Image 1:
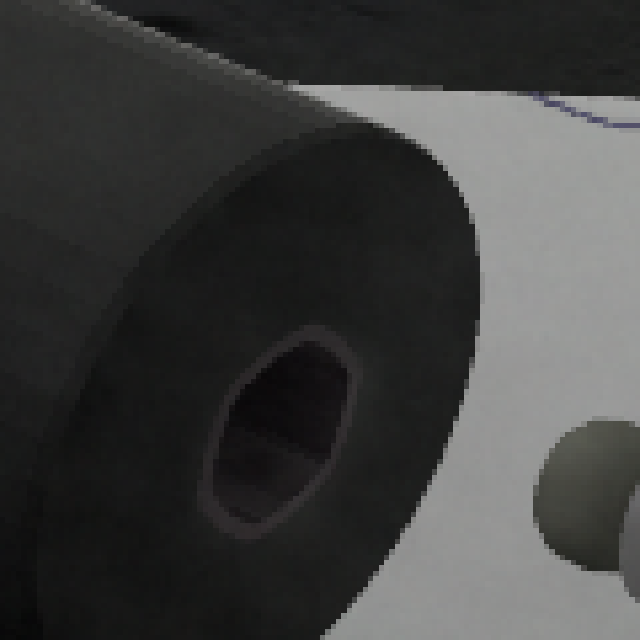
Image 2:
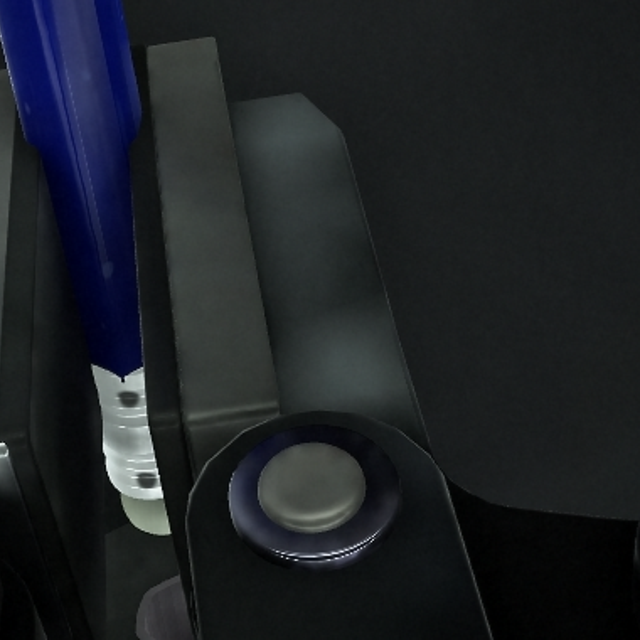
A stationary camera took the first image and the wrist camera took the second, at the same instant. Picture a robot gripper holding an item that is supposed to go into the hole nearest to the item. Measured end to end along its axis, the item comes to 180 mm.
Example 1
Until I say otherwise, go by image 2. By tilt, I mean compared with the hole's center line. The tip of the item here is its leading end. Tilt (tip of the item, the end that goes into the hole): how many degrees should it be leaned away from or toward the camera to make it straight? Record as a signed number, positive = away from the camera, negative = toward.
-5°

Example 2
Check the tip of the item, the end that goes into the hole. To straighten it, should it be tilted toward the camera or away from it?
Toward the camera

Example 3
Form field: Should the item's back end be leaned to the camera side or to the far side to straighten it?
The back end should be leaned 5° to the far side.

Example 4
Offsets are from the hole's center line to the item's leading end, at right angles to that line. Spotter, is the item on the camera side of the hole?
Yes

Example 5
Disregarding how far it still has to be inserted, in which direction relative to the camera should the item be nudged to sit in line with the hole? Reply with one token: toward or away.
away

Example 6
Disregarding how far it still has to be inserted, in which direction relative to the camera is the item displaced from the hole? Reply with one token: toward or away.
toward
